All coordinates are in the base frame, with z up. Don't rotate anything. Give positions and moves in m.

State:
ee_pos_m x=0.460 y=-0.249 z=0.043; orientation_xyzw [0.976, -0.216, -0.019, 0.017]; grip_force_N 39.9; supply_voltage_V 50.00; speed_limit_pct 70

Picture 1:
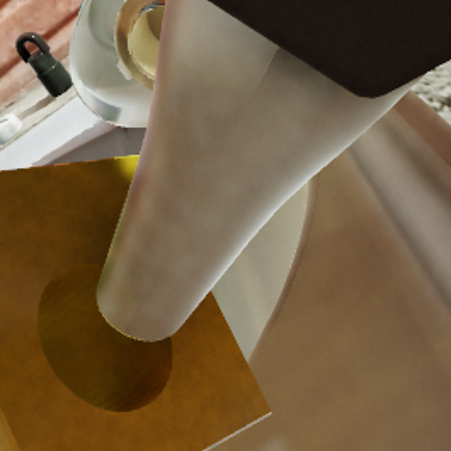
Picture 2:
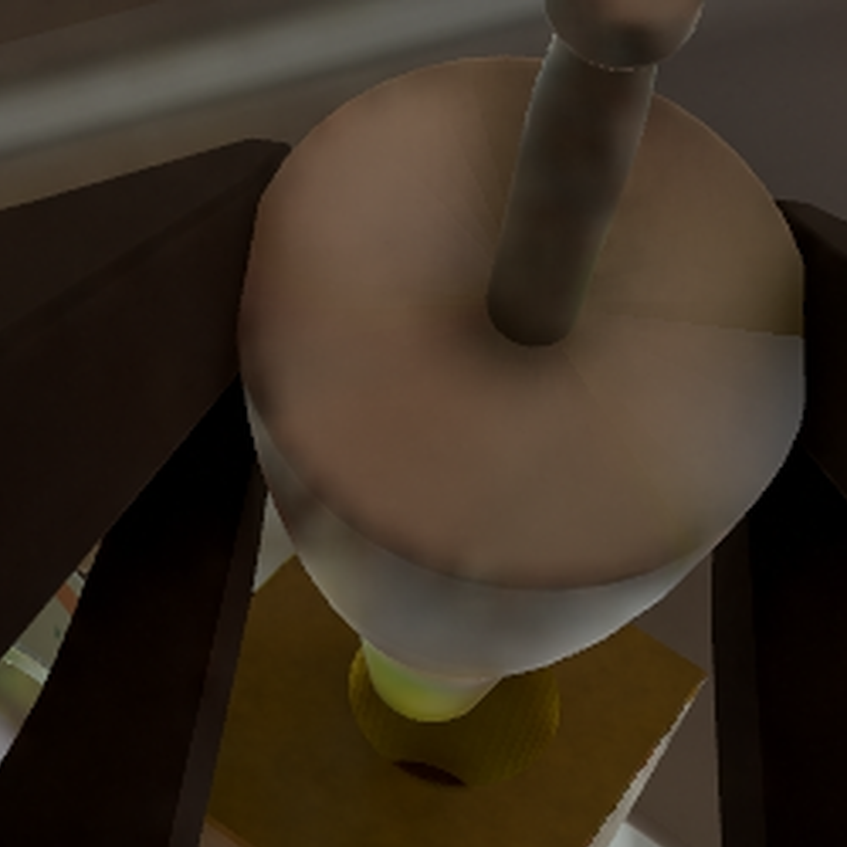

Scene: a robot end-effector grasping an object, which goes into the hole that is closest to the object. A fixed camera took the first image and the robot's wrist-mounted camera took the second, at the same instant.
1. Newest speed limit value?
70%
